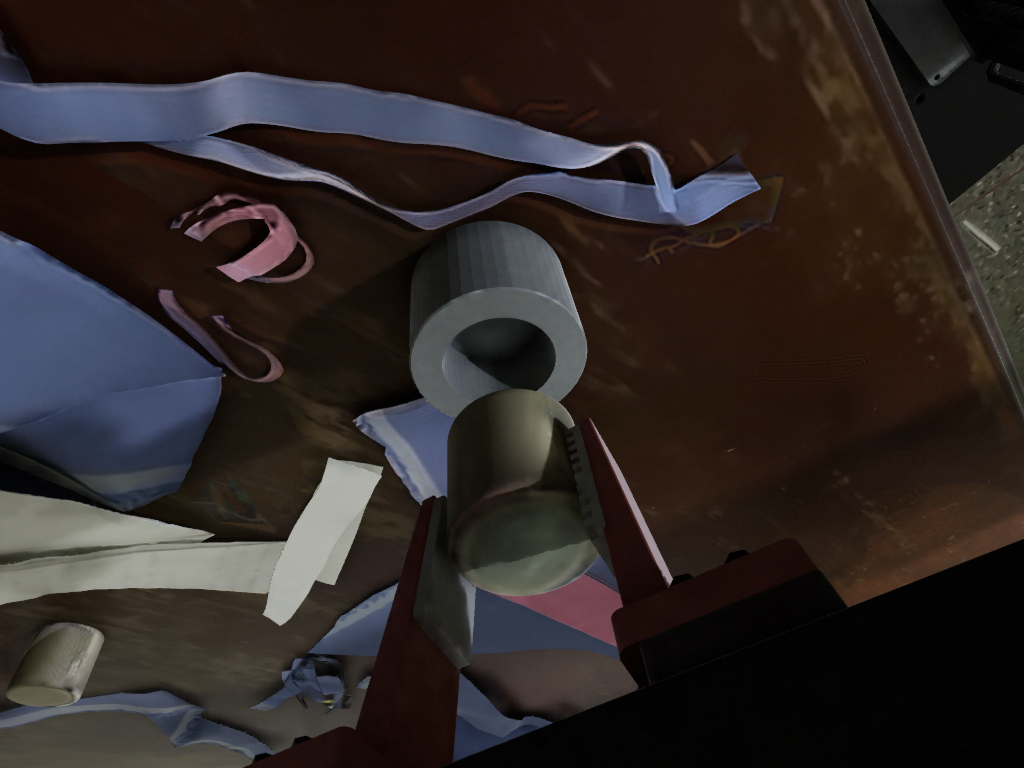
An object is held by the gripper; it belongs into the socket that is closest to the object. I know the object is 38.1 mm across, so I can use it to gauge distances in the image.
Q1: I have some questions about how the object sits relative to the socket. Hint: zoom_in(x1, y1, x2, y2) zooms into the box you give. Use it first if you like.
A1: zoom_in(330, 260, 750, 680)
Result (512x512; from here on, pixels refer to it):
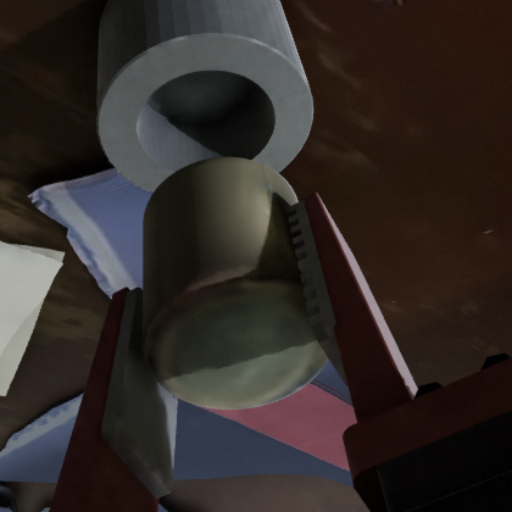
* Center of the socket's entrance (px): (206, 126)
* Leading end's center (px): (221, 219)
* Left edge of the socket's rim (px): (138, 137)
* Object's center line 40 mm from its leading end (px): (241, 345)
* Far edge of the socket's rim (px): (214, 174)
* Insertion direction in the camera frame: [-0.12, -0.68, 0.73]
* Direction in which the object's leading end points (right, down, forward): [-0.10, -0.53, 0.84]
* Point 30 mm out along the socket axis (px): (218, 205)
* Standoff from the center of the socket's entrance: 34.2 mm
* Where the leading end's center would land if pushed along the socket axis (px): (207, 127)
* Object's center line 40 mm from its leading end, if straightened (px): (244, 368)
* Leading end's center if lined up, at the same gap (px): (220, 218)
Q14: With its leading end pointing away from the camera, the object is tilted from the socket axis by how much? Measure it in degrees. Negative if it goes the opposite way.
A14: 11
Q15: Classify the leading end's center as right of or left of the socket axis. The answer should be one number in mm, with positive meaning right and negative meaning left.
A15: 0.2
